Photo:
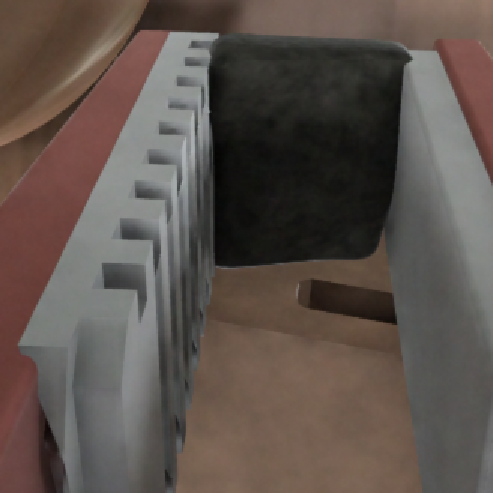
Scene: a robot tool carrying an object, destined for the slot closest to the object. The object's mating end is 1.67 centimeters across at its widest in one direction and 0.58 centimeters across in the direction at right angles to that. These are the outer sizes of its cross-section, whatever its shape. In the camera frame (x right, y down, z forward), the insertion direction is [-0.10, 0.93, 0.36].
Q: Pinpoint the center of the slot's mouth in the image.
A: [374, 304]

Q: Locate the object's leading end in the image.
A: [291, 256]

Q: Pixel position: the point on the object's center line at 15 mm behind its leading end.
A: [310, 114]

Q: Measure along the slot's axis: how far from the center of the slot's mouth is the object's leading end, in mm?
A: 11 mm

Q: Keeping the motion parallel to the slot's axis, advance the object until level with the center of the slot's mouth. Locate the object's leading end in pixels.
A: [280, 355]

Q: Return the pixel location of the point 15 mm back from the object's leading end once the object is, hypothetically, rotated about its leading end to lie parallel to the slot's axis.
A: [309, 100]

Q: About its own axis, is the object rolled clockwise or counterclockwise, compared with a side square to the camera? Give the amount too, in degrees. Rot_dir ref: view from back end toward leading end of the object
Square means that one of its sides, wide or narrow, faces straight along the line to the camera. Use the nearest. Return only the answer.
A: counterclockwise, 14°

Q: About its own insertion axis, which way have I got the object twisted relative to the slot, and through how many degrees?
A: Counterclockwise, through 20 degrees.

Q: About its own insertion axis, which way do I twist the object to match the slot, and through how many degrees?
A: Clockwise, through 20 degrees.

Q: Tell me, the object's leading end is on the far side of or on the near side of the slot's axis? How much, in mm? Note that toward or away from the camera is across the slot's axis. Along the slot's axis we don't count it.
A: near side, 12 mm

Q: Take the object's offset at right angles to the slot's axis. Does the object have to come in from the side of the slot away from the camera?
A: No

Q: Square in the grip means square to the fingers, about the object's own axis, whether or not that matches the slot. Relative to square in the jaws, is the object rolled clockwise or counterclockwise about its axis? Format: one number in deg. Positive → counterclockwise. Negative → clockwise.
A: 11

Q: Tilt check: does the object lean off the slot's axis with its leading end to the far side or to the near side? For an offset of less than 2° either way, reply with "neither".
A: far side

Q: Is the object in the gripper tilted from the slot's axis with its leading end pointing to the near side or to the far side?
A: far side

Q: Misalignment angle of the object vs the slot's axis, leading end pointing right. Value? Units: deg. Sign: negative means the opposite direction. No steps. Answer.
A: -1
